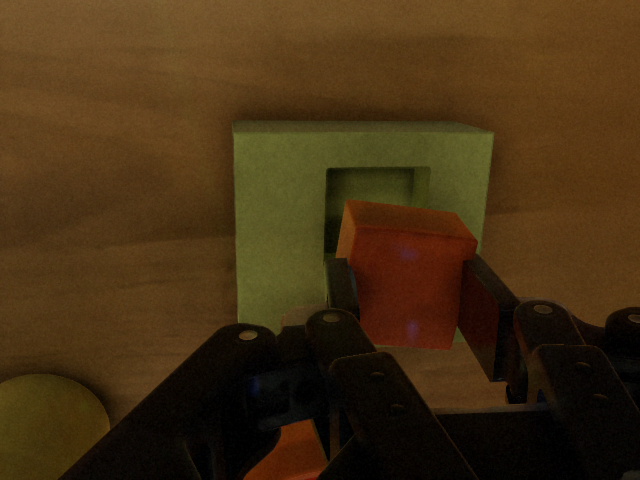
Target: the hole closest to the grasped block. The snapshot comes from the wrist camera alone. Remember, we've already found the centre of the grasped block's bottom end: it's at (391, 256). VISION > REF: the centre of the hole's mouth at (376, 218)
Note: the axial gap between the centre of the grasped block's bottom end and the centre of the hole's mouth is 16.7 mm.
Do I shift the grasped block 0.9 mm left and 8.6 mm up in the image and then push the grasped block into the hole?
Not yet. Swing the grasped block's tail end 7 deg right and 2 deg up in the image, pivoting on its leading end. Roll it 7 deg counterclockwise, as seen from its tail end. Then make that move, and guide it straight in.

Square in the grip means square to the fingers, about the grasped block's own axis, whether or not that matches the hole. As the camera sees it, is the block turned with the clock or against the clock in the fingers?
with

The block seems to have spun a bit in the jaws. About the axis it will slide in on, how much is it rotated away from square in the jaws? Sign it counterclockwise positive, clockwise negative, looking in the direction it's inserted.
-10°
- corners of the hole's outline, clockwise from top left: (325, 167), (431, 166), (422, 265), (323, 269)
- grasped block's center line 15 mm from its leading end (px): (398, 274)
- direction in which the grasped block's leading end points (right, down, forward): [-0.04, -0.35, 0.94]
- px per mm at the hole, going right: 2.7
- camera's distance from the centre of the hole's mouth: 20.0 cm
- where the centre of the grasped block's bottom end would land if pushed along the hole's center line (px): (378, 241)
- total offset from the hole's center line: 8.7 mm
